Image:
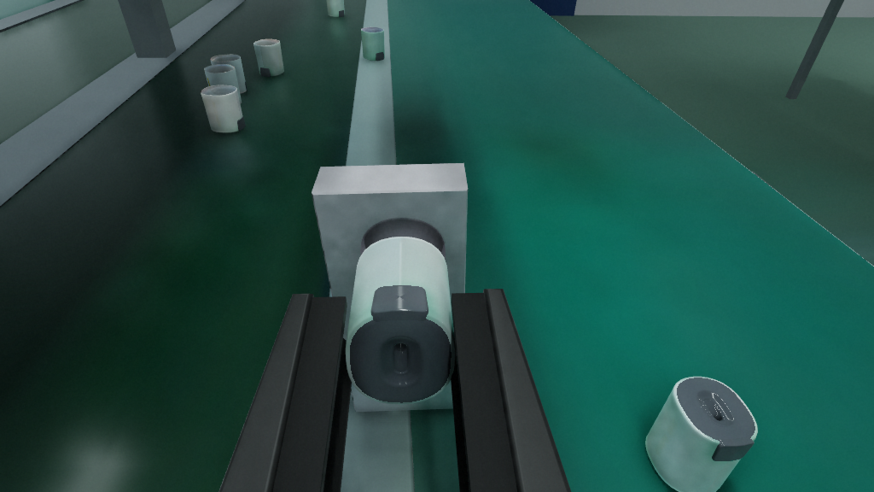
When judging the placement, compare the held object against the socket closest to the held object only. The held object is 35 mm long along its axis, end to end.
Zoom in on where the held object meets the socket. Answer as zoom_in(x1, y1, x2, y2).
zoom_in(240, 120, 530, 410)
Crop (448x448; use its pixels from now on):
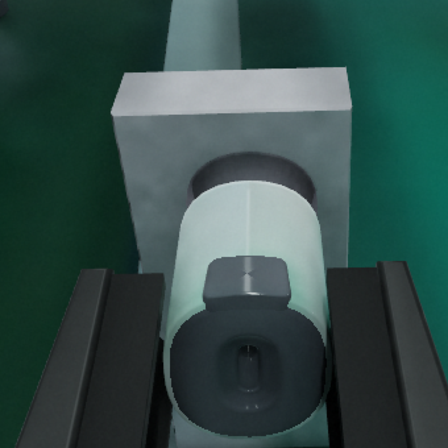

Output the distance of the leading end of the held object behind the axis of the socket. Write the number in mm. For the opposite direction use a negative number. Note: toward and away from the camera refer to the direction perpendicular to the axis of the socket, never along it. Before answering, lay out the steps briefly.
Leading end at (250, 248), socket at (252, 211)
Gap along the axis ≈ 16.7 mm
Pushed straight in, it lands at (253, 196)
Its miss has a component of 14.6 px toward the viewer
Scale that way ≈ 3.71 px/mm
Offset = 14.6 / 3.71 = 3.9 mm
=> -3.9

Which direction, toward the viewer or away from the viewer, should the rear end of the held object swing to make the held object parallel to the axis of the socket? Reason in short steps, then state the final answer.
If it were straight, the held object would be seen about 41° from end-on
It's seen about 33° from end-on
Its rear end leans 41 - 33 = 8° toward the viewer, so its leading end points away from the viewer
=> away

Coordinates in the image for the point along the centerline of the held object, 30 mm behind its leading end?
(248, 351)

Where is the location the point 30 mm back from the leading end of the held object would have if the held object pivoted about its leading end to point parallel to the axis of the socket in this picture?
(245, 370)

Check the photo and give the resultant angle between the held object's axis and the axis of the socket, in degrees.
8 degrees
